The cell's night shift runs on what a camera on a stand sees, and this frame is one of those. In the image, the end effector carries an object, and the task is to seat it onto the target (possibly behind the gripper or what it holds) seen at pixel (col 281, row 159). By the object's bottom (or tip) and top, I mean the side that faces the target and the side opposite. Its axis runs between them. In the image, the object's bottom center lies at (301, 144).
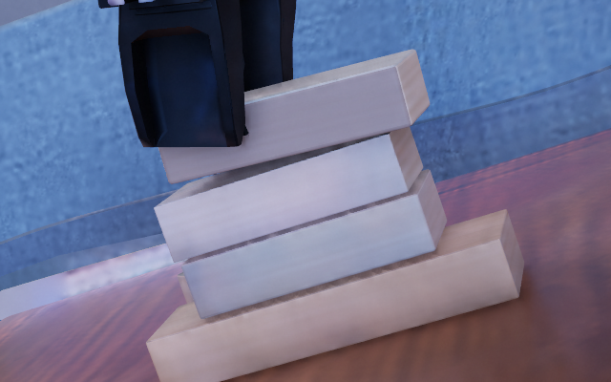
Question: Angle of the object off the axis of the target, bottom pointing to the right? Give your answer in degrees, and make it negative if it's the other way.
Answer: -4
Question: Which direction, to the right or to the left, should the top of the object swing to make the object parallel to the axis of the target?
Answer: left
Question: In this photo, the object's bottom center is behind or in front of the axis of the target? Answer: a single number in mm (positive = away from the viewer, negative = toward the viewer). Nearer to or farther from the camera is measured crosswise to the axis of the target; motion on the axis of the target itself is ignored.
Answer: -4
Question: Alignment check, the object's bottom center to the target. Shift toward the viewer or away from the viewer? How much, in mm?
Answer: away, 4 mm
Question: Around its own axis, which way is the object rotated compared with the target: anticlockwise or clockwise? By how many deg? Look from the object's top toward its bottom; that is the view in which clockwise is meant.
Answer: clockwise, 2°
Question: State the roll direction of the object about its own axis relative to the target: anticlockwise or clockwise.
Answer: clockwise
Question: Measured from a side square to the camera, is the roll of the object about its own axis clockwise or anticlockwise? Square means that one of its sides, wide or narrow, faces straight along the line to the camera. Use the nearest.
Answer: clockwise
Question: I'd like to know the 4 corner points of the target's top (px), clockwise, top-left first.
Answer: (151, 208), (185, 182), (406, 111), (389, 133)
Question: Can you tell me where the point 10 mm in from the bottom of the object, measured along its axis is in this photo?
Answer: (290, 105)
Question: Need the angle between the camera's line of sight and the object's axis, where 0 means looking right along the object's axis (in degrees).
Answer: 83°
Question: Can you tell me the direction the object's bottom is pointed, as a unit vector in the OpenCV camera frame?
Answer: [0.27, 0.95, 0.16]
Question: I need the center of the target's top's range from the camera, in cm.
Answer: 35.9 cm
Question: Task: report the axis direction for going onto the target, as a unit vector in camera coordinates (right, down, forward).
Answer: [0.33, 0.93, 0.15]
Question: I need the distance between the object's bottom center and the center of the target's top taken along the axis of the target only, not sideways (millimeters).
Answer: 2 mm
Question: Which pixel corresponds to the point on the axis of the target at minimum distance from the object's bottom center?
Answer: (278, 151)
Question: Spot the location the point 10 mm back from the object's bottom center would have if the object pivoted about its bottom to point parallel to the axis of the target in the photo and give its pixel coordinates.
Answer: (288, 106)
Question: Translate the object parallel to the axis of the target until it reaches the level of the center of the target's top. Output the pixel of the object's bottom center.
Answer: (304, 153)
